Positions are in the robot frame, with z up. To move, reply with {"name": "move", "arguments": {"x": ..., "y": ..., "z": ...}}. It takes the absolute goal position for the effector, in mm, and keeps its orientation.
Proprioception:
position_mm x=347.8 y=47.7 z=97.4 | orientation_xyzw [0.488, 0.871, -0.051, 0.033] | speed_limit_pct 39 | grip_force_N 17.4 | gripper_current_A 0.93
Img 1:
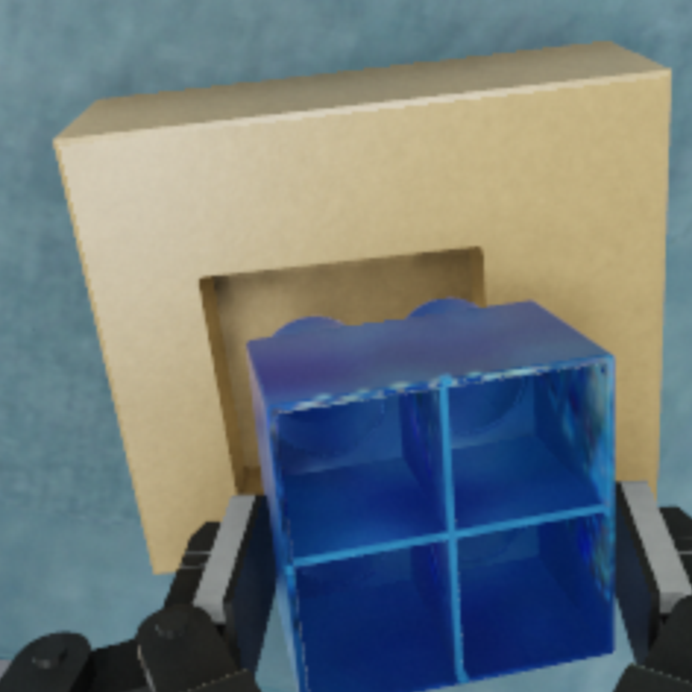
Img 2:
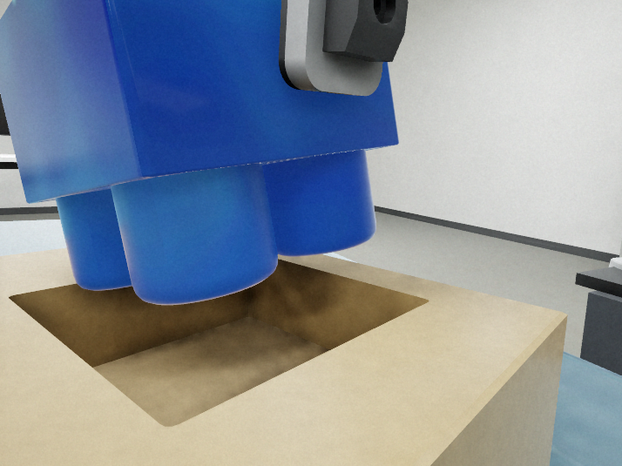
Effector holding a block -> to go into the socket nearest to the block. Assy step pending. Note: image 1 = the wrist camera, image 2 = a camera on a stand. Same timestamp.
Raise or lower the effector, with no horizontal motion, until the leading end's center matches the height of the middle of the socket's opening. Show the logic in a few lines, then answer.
Now at x=347.8 y=47.7 z=97.4
Move by x=0.0 y=0.0 z=-6.7
x: 347.8 + 0.0 = 347.8
y: 47.7 + 0.0 = 47.7
z: 97.4 - 6.7 = 90.7
Answer: {"name": "move", "arguments": {"x": 347.8, "y": 47.7, "z": 90.7}}

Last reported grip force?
17.4 N

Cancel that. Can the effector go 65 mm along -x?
{"name": "move", "arguments": {"x": 282.8, "y": 47.7, "z": 97.4}}
